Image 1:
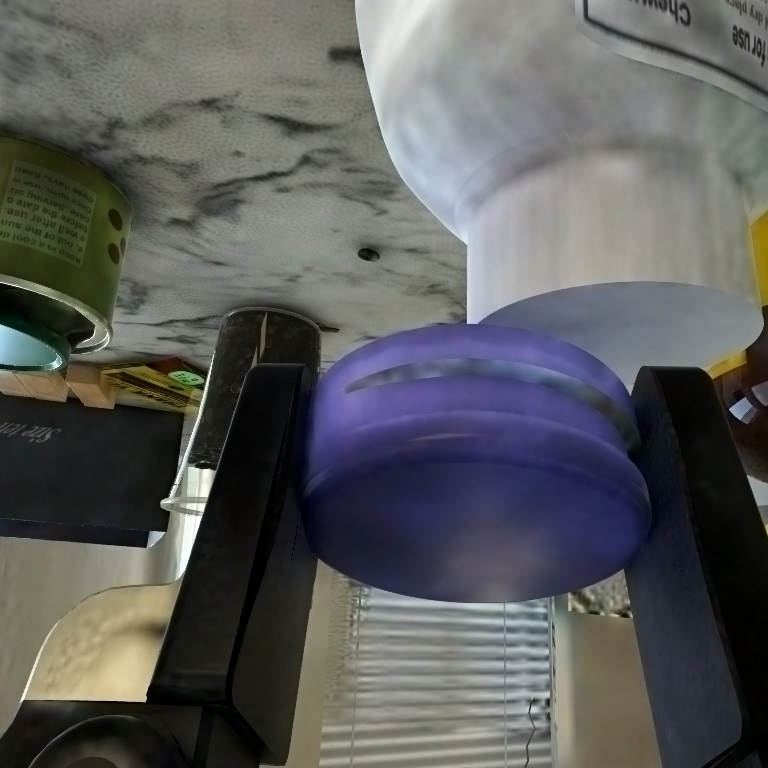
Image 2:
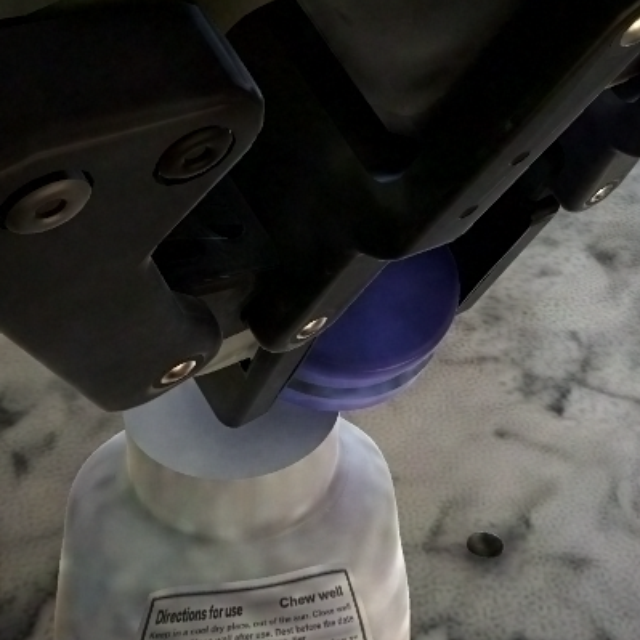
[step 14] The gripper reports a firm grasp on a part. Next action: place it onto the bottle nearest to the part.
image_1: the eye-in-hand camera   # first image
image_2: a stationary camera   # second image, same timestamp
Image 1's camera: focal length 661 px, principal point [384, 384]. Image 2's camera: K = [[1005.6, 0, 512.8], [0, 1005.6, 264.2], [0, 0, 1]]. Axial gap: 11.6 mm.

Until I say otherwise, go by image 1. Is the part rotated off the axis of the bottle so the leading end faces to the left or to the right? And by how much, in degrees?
3 deg left
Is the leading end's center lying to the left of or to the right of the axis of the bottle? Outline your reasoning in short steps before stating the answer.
Leading end at [466, 430], bottle at [605, 344]
Gap along the axis ≈ 11.6 mm
Pushed straight on, it lands at [467, 342]
Its miss has a component of 138.1 px to the left
Scale that way ≈ 8.06 px/mm
Offset = 138.1 / 8.06 = 17.1 mm
Answer: left
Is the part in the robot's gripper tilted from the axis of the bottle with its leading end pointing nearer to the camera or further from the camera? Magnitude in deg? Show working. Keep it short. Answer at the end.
If it were straight, the part would be seen about 76° from end-on
It's seen about 57° from end-on
Its rear end leans 76 - 57 = 19° nearer to the camera, so its leading end points further from the camera
Answer: 19 deg further
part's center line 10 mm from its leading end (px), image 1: [467, 504]
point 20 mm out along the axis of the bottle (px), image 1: [615, 504]
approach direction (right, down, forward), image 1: [0.05, -0.95, 0.31]
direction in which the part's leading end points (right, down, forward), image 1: [0.07, -0.80, 0.60]
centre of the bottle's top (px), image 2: [234, 395]
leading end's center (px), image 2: [324, 306]
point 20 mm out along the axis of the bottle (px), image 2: [233, 307]
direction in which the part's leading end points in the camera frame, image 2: [-0.37, 0.54, 0.76]
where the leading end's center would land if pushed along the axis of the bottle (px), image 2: [321, 354]
